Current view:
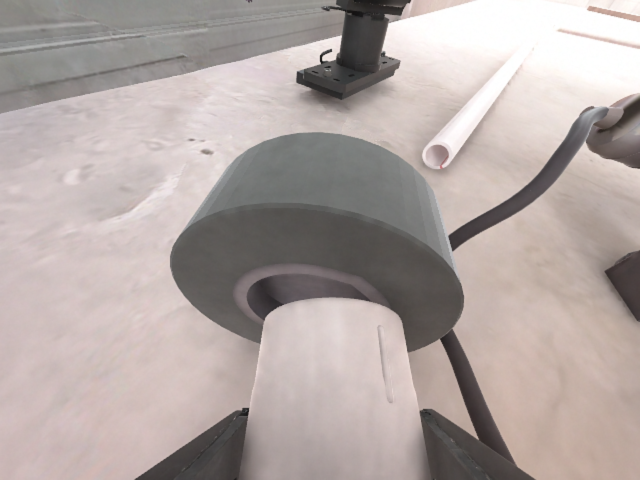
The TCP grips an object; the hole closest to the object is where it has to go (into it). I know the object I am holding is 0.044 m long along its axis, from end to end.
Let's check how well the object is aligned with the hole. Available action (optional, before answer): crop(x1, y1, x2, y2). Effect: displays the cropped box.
crop(190, 100, 570, 480)
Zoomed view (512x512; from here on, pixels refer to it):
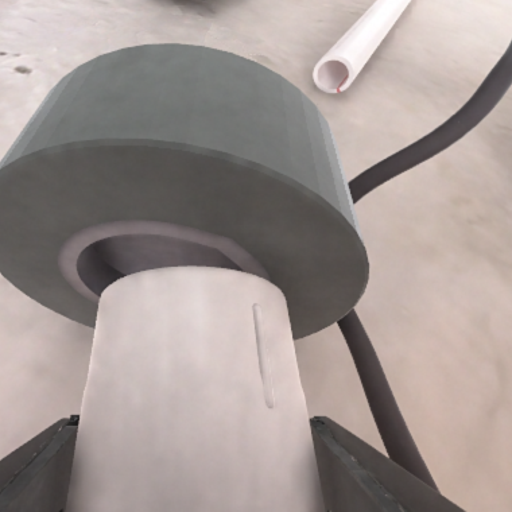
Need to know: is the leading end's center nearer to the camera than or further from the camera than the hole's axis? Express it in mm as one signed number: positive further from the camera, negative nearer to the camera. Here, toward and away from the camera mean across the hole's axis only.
-4
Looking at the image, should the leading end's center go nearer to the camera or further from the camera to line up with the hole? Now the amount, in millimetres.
4 mm further
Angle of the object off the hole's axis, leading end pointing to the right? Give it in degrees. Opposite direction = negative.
-7.0
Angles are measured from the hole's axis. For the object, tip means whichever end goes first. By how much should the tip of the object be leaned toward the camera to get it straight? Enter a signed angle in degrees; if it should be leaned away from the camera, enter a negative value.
-4.7°
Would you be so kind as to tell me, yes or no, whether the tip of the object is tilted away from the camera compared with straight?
No
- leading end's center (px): [191, 302]
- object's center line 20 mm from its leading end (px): [192, 404]
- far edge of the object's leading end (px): [184, 327]
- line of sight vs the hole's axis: 63.9°
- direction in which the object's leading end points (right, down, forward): [0.02, -0.80, 0.61]
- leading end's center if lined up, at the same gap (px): [159, 304]
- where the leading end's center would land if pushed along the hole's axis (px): [193, 283]
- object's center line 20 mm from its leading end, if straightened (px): [180, 402]
